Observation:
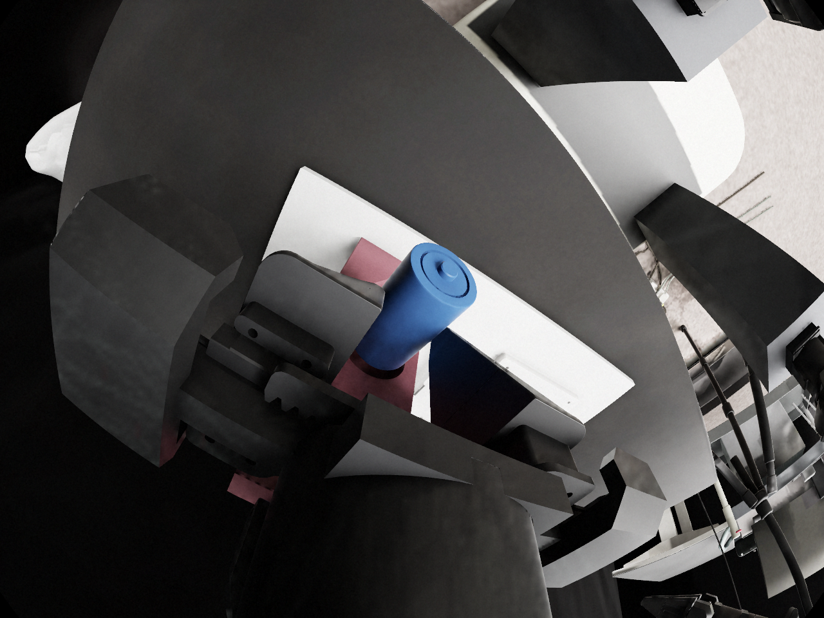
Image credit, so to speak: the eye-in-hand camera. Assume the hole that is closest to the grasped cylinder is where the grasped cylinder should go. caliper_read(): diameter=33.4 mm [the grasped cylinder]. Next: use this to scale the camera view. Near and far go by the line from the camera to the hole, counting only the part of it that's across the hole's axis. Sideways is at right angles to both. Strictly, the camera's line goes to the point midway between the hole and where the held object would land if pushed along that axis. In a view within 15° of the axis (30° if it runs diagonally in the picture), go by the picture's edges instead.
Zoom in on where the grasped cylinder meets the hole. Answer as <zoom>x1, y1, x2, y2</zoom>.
<zoom>290, 230, 490, 430</zoom>
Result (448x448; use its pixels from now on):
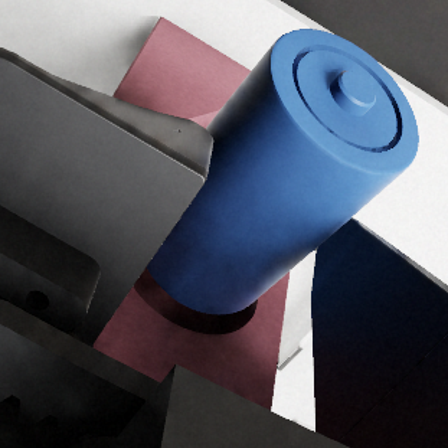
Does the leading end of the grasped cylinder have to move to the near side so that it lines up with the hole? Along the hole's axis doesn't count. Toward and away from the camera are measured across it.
Yes
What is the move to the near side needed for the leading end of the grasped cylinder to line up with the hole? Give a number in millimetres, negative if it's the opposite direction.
2.8
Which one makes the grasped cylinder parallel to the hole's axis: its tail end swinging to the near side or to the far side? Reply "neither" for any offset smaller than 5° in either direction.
Far side
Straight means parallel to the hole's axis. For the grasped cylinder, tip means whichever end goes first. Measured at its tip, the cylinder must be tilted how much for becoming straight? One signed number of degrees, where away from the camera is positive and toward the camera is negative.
-10°
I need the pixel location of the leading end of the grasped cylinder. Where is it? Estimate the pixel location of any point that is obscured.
(202, 250)
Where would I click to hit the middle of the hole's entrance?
(191, 267)
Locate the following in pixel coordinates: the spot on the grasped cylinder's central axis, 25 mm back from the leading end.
(257, 192)
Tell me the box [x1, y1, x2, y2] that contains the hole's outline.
[118, 207, 257, 334]
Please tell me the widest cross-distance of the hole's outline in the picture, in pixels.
157
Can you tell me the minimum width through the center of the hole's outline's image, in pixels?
103
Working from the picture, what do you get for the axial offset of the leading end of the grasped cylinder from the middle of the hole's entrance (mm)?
4.1
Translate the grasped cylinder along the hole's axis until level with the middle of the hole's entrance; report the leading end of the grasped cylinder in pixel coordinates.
(194, 260)
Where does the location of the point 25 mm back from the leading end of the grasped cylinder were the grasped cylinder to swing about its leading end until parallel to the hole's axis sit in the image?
(259, 177)
